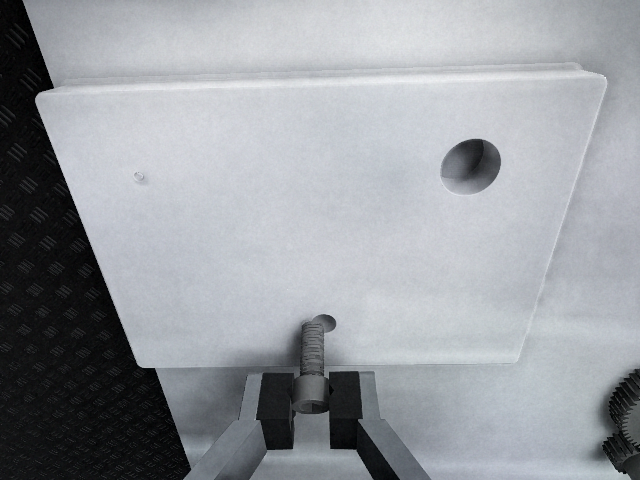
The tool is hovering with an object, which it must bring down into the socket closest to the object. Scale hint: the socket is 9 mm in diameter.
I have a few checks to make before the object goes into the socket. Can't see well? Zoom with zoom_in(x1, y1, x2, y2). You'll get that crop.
zoom_in(230, 280, 380, 430)
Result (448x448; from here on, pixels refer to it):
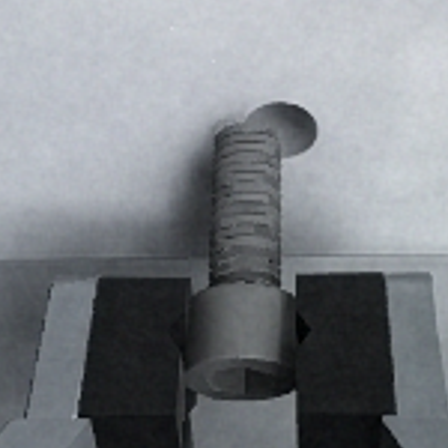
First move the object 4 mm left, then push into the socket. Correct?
No. That move goes the wrong way. Swing the object's rear end 17° towards the camera, pivoting on its leading end. Move the object 4 mm right. Then push it straight in.
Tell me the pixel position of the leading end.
[247, 140]
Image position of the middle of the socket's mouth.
[280, 131]
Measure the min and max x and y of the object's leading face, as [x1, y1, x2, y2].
[214, 123, 281, 157]
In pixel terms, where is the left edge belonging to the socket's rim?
[243, 130]
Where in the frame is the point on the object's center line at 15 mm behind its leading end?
[245, 259]
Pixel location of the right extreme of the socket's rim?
[316, 132]
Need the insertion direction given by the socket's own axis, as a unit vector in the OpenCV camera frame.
[0.01, -0.51, 0.86]
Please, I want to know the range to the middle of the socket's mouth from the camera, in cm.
14.4 cm
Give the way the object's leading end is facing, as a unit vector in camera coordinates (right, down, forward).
[0.01, -0.73, 0.68]
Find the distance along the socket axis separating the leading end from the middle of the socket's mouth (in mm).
2 mm
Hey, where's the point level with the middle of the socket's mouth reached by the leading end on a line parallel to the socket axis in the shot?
[248, 129]
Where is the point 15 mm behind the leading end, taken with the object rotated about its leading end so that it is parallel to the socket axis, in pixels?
[243, 236]
